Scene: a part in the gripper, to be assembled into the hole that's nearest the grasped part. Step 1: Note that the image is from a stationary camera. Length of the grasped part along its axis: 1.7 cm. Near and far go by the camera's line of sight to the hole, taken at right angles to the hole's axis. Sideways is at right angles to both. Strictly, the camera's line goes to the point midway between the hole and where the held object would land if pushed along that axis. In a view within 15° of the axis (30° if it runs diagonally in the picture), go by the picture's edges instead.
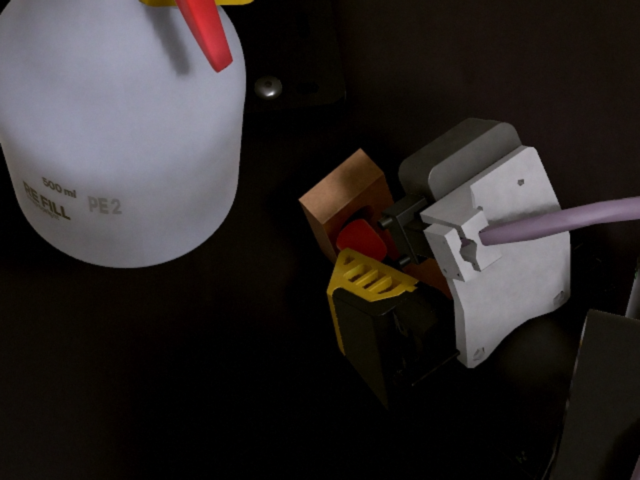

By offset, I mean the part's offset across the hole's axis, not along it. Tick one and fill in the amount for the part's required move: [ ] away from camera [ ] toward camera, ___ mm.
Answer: Away from camera, 4.1 mm

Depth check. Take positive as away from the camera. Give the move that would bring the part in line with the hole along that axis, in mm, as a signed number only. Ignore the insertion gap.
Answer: +4.1

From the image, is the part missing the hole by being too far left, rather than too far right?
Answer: Yes

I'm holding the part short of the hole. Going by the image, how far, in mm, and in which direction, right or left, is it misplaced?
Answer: 5.1 mm, left

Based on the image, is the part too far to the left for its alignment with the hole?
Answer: Yes

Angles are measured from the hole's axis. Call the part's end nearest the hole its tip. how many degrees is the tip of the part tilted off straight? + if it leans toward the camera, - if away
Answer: -4°

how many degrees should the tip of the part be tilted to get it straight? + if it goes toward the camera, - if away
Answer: +4°

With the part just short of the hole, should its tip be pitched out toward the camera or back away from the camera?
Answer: Out toward the camera
